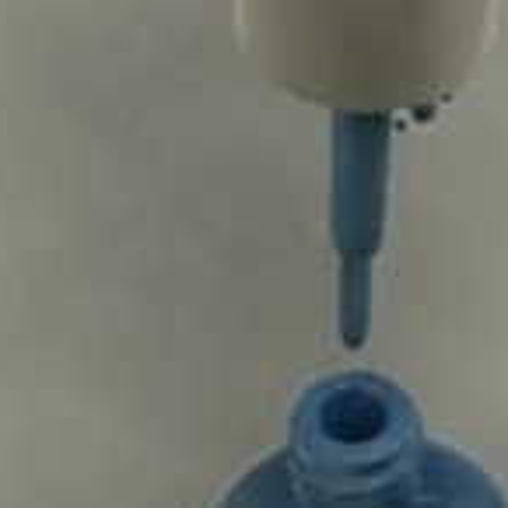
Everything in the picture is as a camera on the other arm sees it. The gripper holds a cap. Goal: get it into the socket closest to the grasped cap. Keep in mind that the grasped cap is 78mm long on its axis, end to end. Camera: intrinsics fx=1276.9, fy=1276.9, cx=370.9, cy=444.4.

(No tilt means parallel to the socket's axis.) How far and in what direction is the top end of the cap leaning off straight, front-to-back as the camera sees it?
3° toward the camera
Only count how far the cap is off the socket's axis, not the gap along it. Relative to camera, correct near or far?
Near
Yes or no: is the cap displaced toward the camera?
No
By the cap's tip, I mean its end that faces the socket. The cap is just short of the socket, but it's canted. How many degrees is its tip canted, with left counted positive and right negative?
+2°
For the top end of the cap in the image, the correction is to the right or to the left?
left
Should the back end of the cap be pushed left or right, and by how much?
Left, 2°
